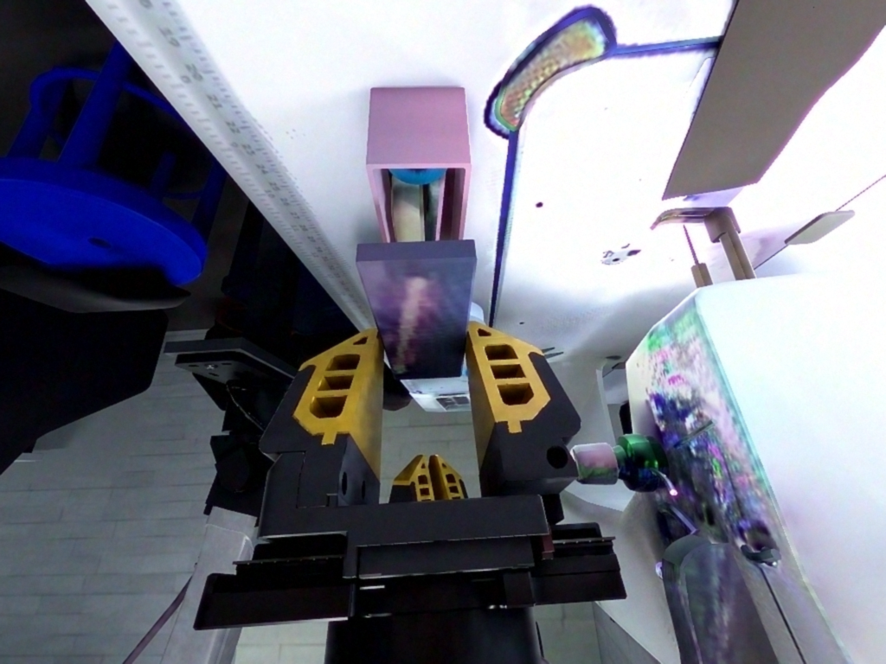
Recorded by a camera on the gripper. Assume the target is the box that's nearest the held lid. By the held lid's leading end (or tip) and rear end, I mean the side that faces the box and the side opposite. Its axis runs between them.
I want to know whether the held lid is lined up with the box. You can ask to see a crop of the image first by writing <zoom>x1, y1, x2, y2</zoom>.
<zoom>220, 110, 580, 470</zoom>
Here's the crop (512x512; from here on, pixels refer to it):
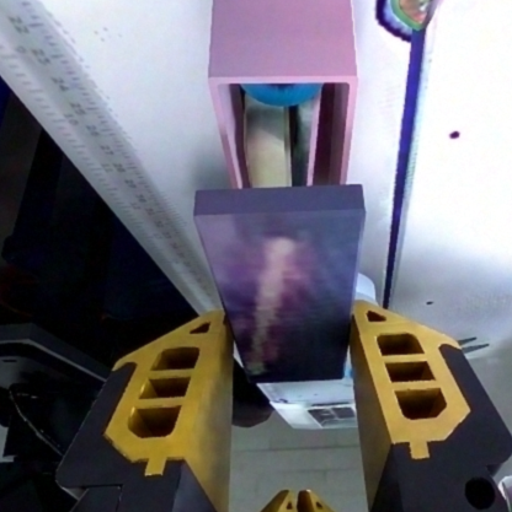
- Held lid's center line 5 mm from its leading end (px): [290, 314]
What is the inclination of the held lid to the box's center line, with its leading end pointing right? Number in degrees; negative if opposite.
-1
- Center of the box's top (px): [289, 201]
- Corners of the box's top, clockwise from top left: [207, 78], [356, 76], [334, 269], [251, 271]
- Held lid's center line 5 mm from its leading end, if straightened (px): [290, 315]
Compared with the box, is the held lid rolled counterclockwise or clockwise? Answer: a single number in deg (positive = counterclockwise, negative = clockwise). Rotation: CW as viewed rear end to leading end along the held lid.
1
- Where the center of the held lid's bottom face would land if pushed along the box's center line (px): [288, 219]
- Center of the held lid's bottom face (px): [289, 300]
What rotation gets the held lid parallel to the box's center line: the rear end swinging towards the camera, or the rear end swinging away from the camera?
Away
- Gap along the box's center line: 28 mm
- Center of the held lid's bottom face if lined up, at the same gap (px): [290, 285]
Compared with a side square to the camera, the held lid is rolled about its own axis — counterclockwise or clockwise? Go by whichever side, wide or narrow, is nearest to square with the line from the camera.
Counterclockwise
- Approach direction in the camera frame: [-0.03, -0.93, 0.37]
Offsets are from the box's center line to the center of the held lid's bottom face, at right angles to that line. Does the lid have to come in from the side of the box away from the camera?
Yes
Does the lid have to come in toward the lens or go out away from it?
in
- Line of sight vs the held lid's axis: 60°
